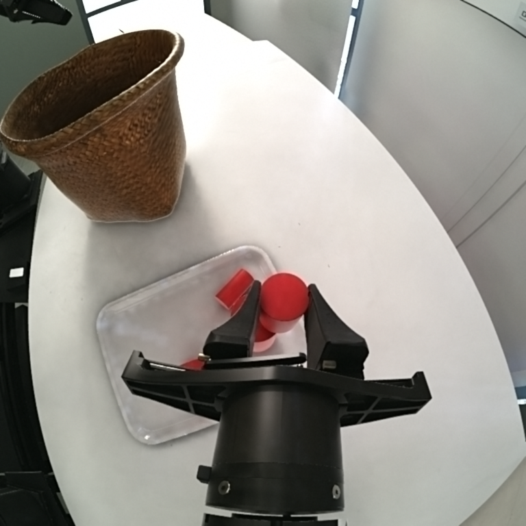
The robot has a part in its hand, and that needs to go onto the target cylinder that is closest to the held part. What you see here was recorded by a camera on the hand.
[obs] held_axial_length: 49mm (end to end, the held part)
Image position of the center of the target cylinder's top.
(256, 316)
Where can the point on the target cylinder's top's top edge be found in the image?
(256, 292)
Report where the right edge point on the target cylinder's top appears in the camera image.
(282, 316)
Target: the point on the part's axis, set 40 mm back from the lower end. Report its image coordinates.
(283, 299)
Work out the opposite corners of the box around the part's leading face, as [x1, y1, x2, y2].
[258, 294, 299, 333]
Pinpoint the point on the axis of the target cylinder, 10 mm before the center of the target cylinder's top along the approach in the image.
(256, 313)
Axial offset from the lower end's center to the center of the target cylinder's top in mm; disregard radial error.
Can't tell exactly when looking along the axis: roughly 0 to 8 mm. A look from the side would help.
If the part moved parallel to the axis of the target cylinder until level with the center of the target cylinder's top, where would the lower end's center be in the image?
(278, 314)
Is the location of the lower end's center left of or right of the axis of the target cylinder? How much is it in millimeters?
right, 19.5 mm
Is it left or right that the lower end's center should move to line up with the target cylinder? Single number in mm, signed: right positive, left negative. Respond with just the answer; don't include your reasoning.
-19.5
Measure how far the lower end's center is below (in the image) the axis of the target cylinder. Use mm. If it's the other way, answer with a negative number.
-1.9
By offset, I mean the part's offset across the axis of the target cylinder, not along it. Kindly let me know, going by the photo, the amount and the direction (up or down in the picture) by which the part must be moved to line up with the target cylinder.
Down, 1.9 mm
